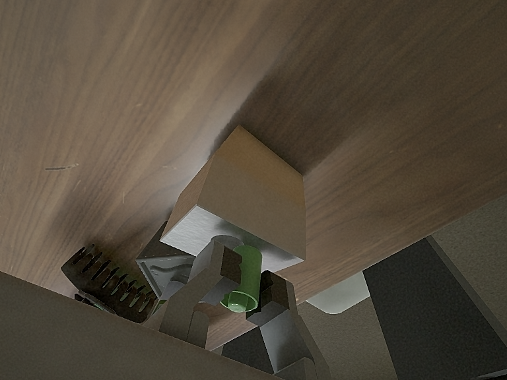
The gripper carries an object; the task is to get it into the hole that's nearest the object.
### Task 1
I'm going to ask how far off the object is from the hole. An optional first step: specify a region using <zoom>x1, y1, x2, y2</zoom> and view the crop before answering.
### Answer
<zoom>200, 200, 330, 330</zoom>
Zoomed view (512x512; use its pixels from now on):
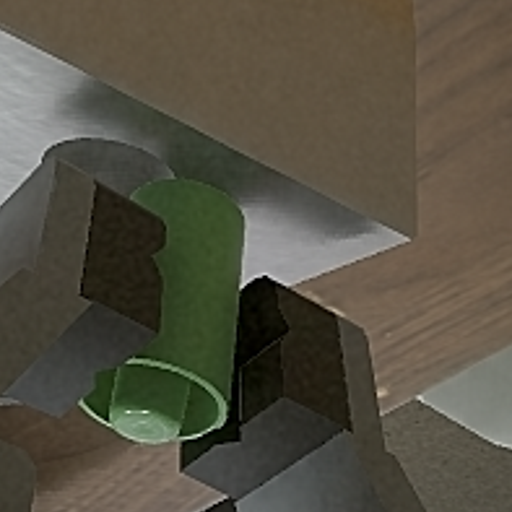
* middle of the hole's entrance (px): [108, 174]
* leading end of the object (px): [185, 217]
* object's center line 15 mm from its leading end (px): [164, 324]
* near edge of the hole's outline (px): [113, 140]
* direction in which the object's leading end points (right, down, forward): [0.14, -0.61, 0.78]
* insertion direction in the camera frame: [0.14, -0.74, 0.65]
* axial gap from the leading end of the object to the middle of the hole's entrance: 5.3 mm
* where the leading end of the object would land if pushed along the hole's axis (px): [191, 180]
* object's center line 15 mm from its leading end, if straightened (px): [166, 335]
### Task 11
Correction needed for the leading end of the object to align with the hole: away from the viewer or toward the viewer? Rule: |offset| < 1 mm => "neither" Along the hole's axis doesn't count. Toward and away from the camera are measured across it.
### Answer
away
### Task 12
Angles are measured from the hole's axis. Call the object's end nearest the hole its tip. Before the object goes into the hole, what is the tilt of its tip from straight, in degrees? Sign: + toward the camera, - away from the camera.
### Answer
-10°
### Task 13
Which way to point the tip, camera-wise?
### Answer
Toward the camera.
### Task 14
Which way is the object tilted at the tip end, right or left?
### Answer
Right
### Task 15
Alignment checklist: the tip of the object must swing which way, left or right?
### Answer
left
